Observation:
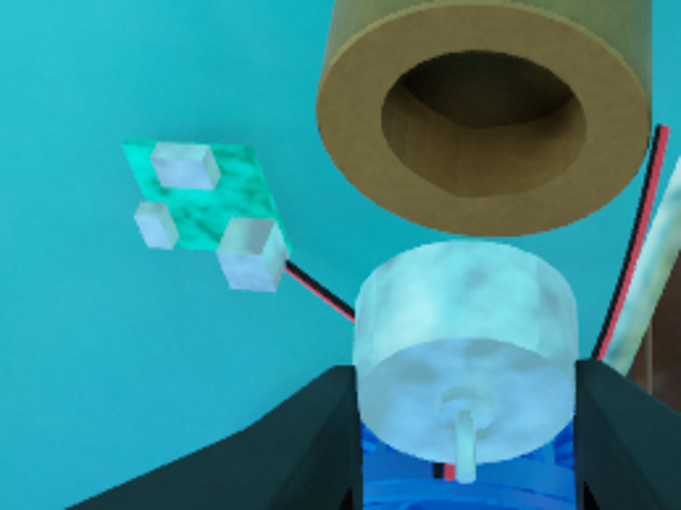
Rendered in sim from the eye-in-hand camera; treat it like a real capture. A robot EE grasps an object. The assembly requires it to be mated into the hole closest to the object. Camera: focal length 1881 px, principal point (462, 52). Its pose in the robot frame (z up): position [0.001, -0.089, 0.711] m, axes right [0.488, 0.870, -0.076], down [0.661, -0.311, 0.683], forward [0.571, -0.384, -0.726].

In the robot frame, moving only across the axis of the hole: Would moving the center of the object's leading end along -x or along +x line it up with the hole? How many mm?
-x, 0.3 mm
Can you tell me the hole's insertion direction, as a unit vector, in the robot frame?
[0.00, 0.00, -1.00]
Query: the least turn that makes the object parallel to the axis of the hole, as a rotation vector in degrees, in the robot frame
[3, -3, 0]
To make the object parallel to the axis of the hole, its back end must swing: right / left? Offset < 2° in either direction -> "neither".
Left
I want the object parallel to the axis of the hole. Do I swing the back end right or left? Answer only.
Left
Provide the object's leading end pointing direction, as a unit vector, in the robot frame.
[-0.05, -0.06, -1.00]
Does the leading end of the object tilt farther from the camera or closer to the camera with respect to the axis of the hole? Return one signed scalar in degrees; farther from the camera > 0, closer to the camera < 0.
-0.8
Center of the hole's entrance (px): (482, 128)
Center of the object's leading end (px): (465, 311)
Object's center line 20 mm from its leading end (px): (465, 469)
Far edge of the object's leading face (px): (459, 376)
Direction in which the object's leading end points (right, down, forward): [0.00, -0.70, 0.72]
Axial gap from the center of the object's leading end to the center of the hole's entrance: 27.6 mm
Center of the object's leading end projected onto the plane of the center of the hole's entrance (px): (483, 129)
